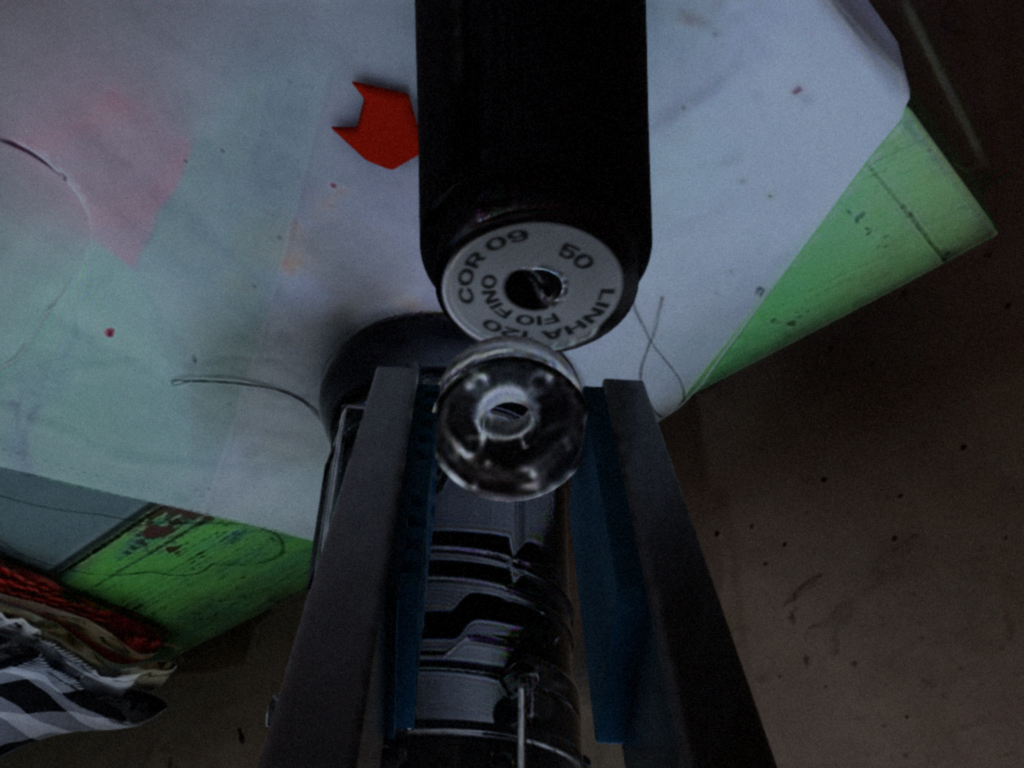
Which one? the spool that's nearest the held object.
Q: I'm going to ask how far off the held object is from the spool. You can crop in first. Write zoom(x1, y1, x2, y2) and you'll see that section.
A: zoom(300, 210, 750, 660)
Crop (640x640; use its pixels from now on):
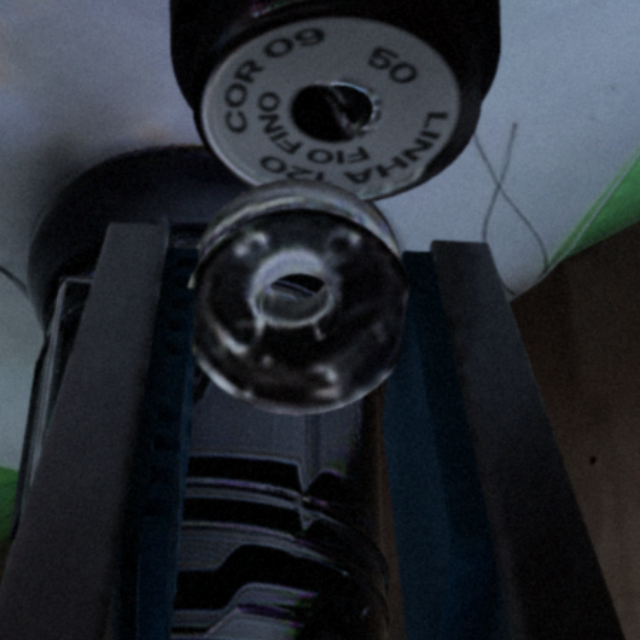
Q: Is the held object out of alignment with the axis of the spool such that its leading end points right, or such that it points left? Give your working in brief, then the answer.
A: Leading end at (296, 272)
10 mm back along its center line: (299, 318)
If it were straight, that would be at (295, 352)
The difference has a component of 3.9 px right
At about 10.38 px/mm, that's 3.9 / 10.38 = 0.4 mm
Its back end leans asin(0.4 / 10) = 2° that way, so its leading end points left
Final answer: left
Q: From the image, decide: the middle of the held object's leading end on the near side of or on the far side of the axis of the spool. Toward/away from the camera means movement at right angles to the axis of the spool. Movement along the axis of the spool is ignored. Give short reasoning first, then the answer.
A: Leading end at (296, 272), spool at (336, 111)
Gap along the axis ≈ 20.8 mm
Pushed straight on, it lands at (298, 126)
Its miss has a component of 14.8 px to the far side
Scale that way ≈ 6.41 px/mm
Offset = 14.8 / 6.41 = 2.3 mm
Final answer: far side
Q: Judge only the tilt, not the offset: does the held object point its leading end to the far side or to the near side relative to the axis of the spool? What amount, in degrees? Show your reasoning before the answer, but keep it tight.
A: If it were straight, the held object would be seen about 51° from end-on
It's seen about 26° from end-on
Its back end leans 51 - 26 = 25° to the near side, so its leading end points to the far side
Final answer: 25° to the far side
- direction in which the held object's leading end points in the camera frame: [-0.03, -0.42, 0.91]
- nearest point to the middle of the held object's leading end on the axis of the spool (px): (338, 257)
